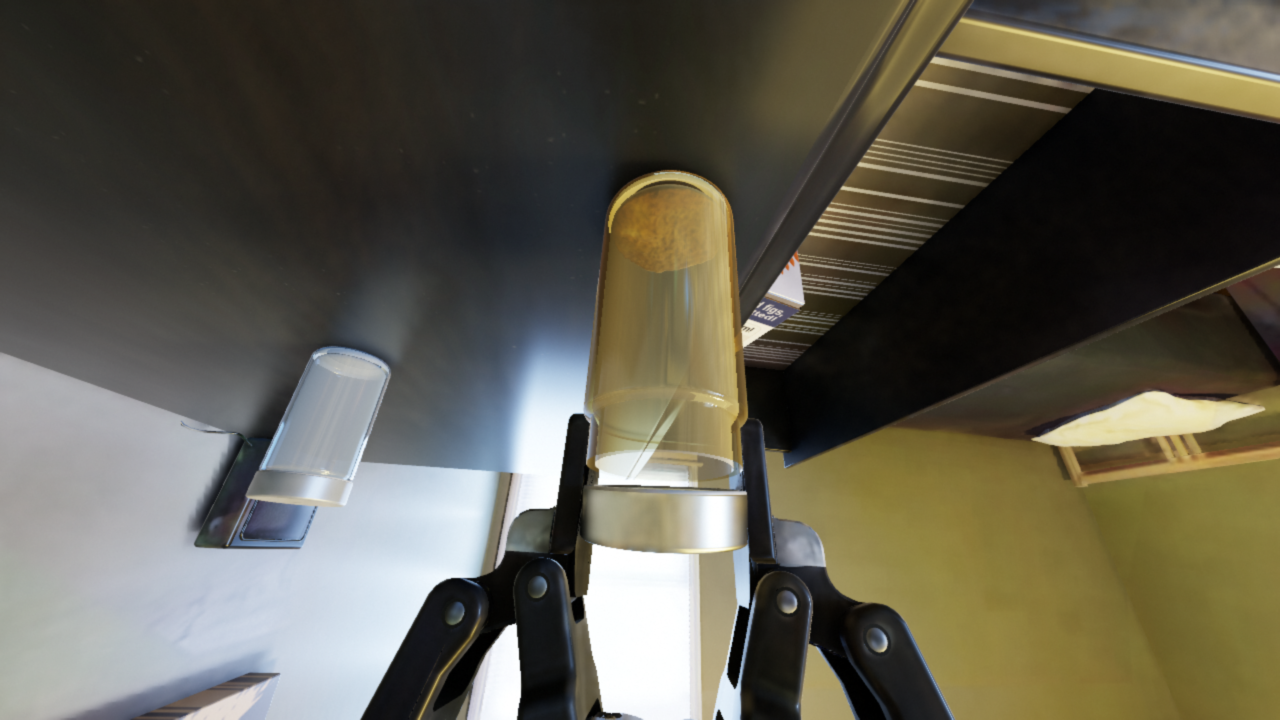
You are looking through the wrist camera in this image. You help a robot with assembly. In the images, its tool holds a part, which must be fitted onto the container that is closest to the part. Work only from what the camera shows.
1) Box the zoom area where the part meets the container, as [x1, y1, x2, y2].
[490, 310, 820, 640]
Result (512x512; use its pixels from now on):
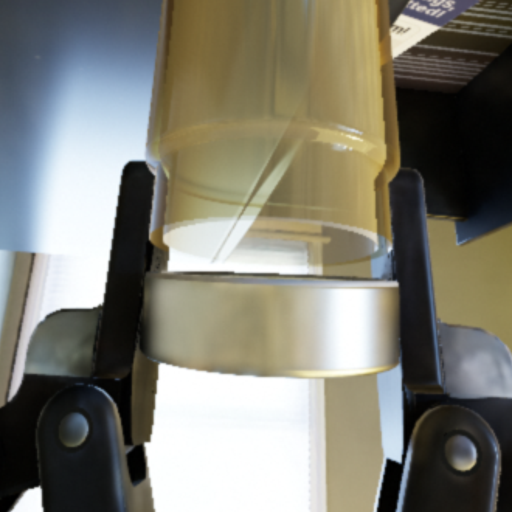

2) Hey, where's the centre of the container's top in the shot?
(270, 178)

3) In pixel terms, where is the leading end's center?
(270, 275)

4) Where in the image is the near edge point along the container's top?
(271, 133)

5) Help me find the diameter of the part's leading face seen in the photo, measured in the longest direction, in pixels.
254 px

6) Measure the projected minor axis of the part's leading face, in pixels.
7 px

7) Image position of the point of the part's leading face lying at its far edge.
(269, 272)

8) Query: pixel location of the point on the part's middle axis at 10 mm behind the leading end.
(269, 335)

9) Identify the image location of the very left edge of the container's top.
(149, 175)

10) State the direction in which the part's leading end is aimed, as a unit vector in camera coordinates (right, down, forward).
[0.03, -0.96, 0.28]

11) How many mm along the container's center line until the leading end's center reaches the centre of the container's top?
14 mm

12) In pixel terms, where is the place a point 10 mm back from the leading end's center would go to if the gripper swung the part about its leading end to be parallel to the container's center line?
(268, 336)

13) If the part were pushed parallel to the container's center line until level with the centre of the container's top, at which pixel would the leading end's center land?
(271, 197)

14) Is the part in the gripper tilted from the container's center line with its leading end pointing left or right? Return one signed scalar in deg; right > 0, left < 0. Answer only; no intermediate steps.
0

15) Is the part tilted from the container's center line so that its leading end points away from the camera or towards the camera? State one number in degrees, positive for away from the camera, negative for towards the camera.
-10

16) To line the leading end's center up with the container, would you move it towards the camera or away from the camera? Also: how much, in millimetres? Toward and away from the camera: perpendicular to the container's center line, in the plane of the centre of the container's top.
Towards, 11 mm

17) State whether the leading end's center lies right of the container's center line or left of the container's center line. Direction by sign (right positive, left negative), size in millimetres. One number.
0
